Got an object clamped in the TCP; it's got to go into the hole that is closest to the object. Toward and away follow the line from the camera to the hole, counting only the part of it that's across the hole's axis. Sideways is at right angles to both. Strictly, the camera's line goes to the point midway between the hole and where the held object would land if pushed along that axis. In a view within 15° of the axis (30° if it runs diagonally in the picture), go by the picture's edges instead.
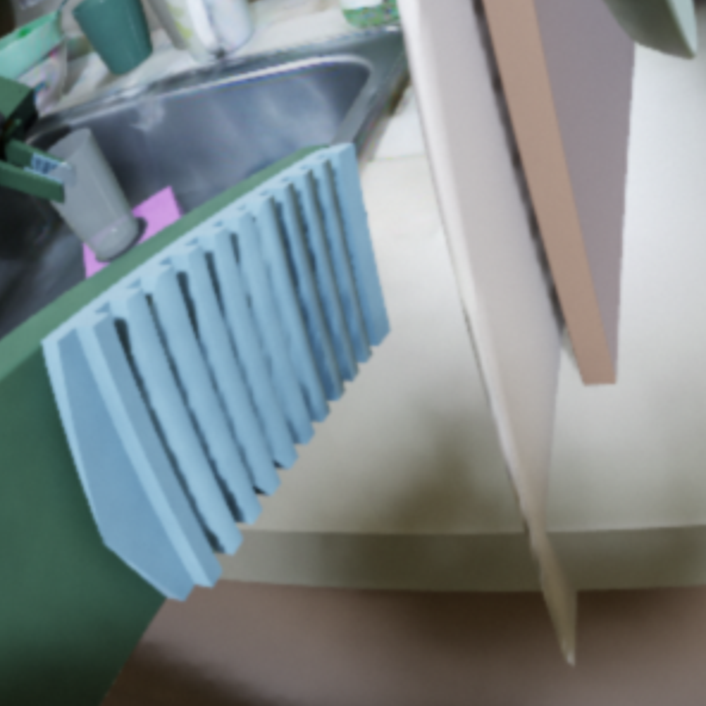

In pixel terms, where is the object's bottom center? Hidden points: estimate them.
[118, 240]
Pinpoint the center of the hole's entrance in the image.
[121, 239]
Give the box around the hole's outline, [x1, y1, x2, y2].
[98, 219, 144, 260]
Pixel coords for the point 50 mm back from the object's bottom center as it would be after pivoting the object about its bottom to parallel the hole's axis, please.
[93, 201]
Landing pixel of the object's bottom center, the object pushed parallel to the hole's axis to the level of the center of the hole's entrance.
[119, 243]
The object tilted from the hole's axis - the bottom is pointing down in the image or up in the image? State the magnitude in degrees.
up, 2 degrees
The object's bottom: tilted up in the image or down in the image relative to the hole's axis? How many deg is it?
up, 2 degrees
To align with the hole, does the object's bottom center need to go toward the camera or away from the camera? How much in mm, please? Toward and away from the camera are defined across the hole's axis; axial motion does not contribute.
Can't tell exactly from this view: probably between 7.0 mm toward and 17.0 mm away. A closer look or another angle would help.
